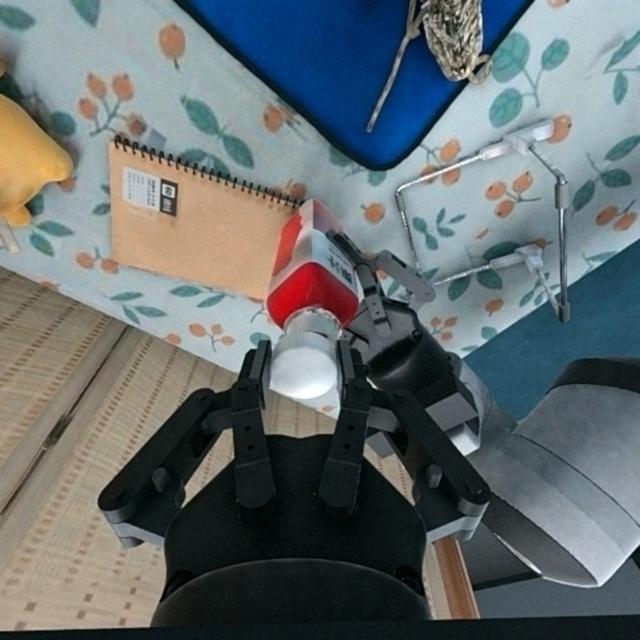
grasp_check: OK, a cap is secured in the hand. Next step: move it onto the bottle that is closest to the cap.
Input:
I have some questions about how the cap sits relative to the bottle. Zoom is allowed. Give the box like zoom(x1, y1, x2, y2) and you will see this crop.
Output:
zoom(260, 320, 400, 460)
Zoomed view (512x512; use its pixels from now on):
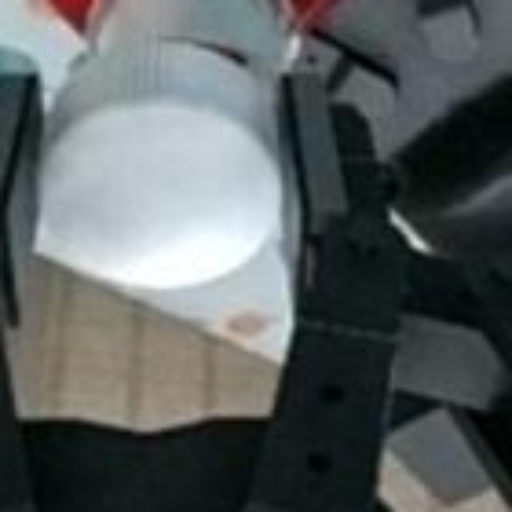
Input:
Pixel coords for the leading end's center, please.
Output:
(161, 137)
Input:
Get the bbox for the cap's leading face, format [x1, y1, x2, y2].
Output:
[44, 39, 278, 226]
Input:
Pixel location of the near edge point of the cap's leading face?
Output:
(162, 39)
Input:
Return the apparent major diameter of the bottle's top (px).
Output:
184 px
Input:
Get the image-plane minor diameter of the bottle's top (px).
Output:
130 px
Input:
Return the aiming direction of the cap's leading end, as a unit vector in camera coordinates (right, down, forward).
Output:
[-0.02, -0.52, 0.85]
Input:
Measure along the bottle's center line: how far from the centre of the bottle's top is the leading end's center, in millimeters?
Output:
7.5 mm
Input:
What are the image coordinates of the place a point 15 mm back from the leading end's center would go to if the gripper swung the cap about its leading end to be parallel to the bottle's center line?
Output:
(159, 204)
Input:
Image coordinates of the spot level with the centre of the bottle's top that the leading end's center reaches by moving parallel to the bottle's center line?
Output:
(162, 107)
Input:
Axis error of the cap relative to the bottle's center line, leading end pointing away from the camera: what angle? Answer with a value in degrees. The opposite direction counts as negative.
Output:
+9
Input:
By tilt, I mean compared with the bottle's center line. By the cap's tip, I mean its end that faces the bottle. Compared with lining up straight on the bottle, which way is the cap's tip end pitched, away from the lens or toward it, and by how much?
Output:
Away from the lens, 9°
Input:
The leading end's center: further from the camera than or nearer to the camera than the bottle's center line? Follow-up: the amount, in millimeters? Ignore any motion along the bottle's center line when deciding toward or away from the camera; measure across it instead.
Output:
further, 0.6 mm
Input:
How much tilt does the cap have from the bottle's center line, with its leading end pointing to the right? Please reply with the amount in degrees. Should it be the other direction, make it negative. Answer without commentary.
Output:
0
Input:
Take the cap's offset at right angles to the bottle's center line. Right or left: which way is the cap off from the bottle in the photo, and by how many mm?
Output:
Left, 5.2 mm
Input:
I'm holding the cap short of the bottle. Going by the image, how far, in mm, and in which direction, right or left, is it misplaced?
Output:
5.2 mm, left
